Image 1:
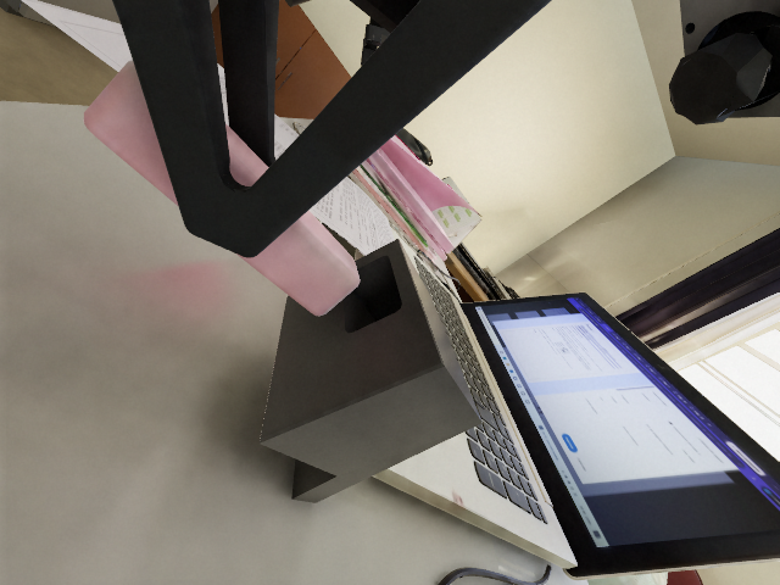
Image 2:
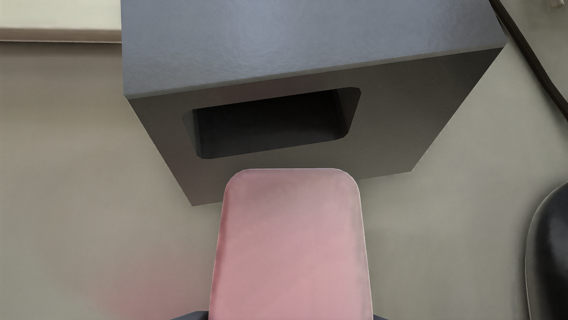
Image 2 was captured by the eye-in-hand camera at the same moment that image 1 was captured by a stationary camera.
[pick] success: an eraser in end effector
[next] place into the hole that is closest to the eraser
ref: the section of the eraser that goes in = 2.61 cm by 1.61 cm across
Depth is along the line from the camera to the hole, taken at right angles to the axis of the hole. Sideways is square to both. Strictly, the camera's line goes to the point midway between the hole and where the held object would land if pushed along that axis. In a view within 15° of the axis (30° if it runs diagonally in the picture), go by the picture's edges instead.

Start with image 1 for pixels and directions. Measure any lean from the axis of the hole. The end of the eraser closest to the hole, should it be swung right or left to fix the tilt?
It should be swung left.
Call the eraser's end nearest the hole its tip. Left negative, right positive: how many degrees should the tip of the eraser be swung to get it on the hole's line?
-7°
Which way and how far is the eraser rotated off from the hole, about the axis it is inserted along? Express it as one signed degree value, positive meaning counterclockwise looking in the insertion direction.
+11°
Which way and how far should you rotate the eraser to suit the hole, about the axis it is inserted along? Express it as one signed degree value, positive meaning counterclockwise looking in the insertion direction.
-11°
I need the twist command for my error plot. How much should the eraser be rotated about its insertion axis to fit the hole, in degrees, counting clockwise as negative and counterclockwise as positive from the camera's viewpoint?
-11°
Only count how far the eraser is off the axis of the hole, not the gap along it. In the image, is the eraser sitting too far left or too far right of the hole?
Left
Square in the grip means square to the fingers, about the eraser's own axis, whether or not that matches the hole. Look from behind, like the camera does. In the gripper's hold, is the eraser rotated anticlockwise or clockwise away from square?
It's rotated anticlockwise by 9 degrees.
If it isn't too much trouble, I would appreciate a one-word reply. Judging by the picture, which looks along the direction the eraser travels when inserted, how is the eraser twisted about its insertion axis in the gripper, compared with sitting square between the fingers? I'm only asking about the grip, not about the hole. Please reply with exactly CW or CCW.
CCW
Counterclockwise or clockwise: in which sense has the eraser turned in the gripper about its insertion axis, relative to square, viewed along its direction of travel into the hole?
Counterclockwise
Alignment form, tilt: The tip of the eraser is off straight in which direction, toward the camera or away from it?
The tip is off straight by 13° toward the camera.
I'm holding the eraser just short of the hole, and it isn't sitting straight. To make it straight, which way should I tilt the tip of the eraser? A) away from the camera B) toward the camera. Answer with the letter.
A
